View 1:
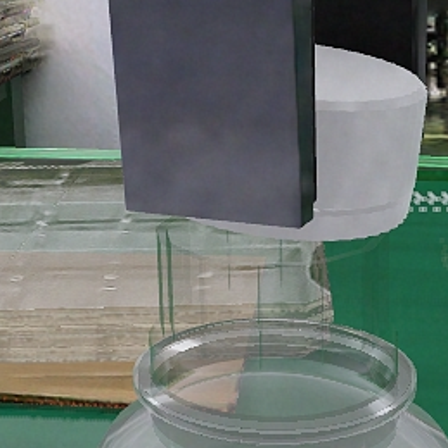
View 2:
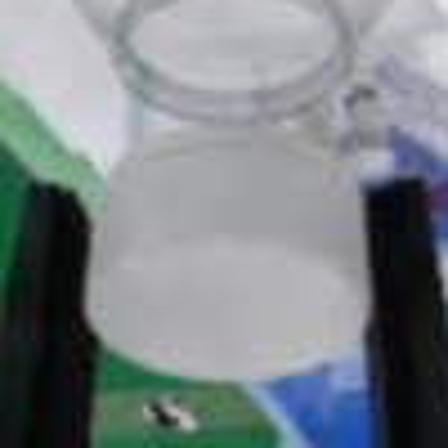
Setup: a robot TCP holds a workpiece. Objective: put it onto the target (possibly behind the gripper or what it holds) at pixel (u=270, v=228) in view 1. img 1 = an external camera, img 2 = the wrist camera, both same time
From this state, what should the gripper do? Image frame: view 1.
Swing the workpiece's rear end 7.7° left and 2.5° away from the camera, pivoting on its leading end. Then guide it straight on.
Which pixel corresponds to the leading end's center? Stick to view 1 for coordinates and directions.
[271, 191]
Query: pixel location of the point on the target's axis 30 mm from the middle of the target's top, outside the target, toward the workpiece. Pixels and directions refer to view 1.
[266, 21]
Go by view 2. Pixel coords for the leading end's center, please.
[230, 207]
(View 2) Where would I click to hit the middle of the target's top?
[233, 174]
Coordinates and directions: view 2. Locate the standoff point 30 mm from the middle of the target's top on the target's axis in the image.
[234, 374]
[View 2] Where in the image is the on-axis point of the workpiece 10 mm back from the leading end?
[229, 266]
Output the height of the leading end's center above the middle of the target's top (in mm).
5
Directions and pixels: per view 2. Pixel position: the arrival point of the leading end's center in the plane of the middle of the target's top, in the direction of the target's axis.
[230, 174]
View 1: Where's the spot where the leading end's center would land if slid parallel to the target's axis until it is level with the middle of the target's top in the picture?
[272, 227]
